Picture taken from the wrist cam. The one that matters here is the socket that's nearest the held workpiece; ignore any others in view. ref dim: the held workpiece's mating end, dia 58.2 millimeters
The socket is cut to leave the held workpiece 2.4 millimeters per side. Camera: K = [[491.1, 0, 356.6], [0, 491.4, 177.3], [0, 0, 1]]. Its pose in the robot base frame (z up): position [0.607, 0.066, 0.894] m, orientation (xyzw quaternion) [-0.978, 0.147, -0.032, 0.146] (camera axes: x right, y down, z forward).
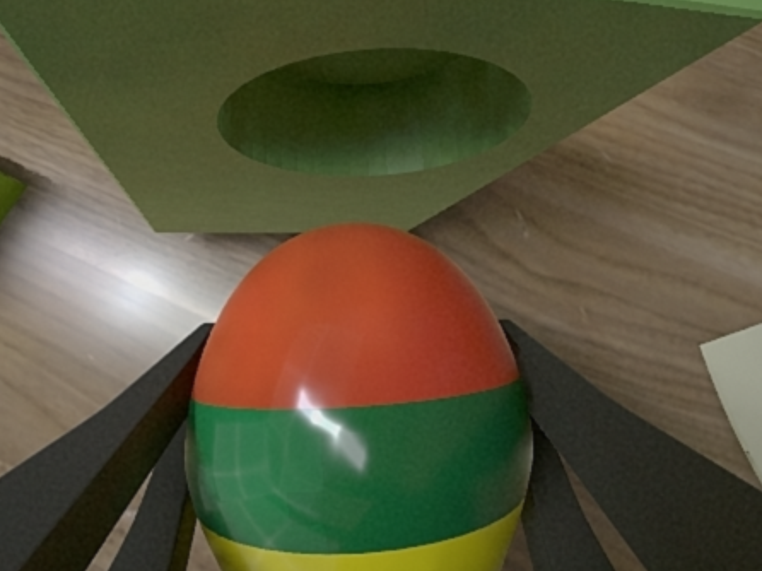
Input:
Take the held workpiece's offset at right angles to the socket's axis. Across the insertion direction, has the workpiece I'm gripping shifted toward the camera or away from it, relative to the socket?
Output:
It has shifted away from the camera.
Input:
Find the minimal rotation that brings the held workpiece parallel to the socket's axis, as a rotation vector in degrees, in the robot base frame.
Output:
[-1, 0, 0]
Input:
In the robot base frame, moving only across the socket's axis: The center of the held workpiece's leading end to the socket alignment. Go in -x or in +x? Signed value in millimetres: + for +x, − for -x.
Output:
5.5
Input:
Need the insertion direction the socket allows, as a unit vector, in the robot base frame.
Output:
[0.25, 0.97, 0.00]
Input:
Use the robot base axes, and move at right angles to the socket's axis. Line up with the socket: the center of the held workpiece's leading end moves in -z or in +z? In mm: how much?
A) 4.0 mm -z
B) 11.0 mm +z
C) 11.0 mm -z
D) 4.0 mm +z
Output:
D
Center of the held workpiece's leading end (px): (349, 225)
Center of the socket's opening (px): (373, 130)
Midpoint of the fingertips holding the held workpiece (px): (356, 342)
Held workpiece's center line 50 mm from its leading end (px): (363, 506)
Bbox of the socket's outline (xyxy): [216, 48, 530, 176]
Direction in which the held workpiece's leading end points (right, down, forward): [-0.05, -0.96, 0.28]
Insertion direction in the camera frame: [-0.05, -0.96, 0.29]
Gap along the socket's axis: 19.0 mm
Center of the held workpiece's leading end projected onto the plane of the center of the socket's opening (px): (345, 138)
